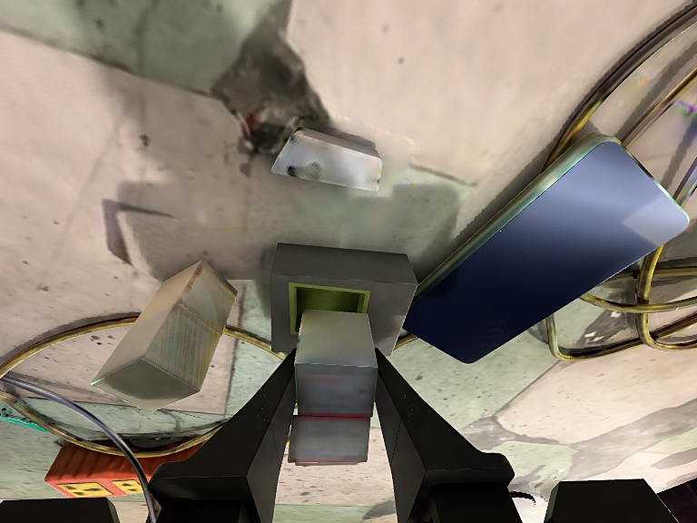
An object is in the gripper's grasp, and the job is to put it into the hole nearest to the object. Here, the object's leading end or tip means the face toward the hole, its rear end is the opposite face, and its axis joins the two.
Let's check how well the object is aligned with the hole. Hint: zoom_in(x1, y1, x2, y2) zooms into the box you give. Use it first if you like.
zoom_in(230, 250, 460, 480)
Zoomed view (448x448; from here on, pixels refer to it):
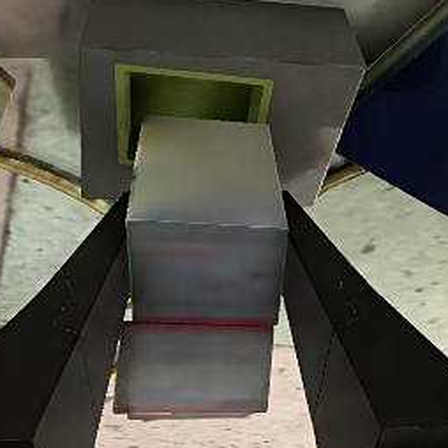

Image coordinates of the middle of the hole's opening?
(191, 122)

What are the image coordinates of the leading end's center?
(205, 163)

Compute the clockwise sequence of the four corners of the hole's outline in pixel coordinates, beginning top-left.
(124, 71), (268, 81), (247, 165), (120, 159)

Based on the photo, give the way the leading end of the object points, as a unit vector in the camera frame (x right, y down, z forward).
[-0.04, -0.41, 0.91]

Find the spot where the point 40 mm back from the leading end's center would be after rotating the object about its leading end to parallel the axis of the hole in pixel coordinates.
(209, 290)

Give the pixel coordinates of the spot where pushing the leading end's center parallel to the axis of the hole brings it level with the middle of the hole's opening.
(204, 135)

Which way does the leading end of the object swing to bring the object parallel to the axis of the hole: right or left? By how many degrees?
Left, 1 degree

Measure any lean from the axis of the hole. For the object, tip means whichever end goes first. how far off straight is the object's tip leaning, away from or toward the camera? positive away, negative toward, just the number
+12°

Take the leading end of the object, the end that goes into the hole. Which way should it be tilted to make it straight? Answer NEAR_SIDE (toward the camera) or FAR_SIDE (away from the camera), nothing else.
NEAR_SIDE

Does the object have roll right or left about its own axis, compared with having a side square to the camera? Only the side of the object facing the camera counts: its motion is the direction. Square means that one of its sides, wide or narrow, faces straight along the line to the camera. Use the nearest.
Right

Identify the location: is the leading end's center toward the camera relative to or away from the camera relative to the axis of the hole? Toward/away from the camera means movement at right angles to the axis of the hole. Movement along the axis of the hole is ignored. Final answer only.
Away

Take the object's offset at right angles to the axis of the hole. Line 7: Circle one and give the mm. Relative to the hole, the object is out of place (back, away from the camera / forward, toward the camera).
Back, away from the camera, 7 mm
